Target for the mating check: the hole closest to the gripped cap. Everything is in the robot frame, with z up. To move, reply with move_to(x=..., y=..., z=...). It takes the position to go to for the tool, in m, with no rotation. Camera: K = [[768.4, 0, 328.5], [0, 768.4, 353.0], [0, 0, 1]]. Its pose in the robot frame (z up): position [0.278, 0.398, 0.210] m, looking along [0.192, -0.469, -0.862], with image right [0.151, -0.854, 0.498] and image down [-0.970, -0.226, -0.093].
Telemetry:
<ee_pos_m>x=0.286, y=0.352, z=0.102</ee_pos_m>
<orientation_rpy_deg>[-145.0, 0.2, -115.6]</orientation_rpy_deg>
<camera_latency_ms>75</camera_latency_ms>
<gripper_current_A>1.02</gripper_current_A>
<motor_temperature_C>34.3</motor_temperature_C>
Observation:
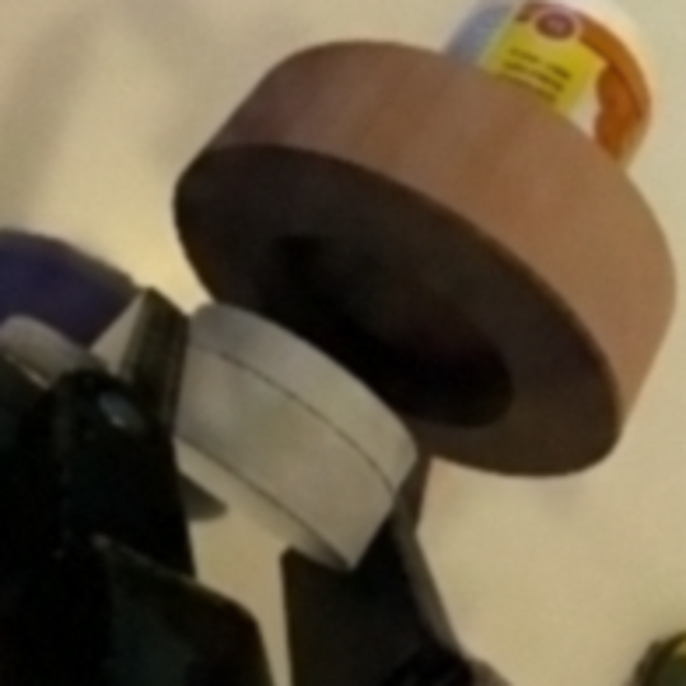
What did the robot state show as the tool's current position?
x=0.286, y=0.352, z=0.102
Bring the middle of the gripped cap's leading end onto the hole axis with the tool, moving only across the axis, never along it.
move_to(x=0.284, y=0.349, z=0.106)
